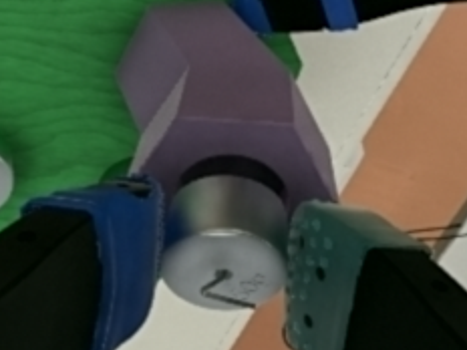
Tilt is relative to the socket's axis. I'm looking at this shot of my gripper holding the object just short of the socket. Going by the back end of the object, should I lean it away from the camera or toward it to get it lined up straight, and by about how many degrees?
Toward the camera, 10°
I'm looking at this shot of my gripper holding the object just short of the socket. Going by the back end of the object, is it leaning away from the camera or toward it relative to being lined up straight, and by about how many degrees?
Away from the camera, 10°
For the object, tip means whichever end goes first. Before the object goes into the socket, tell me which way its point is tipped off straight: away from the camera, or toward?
Toward
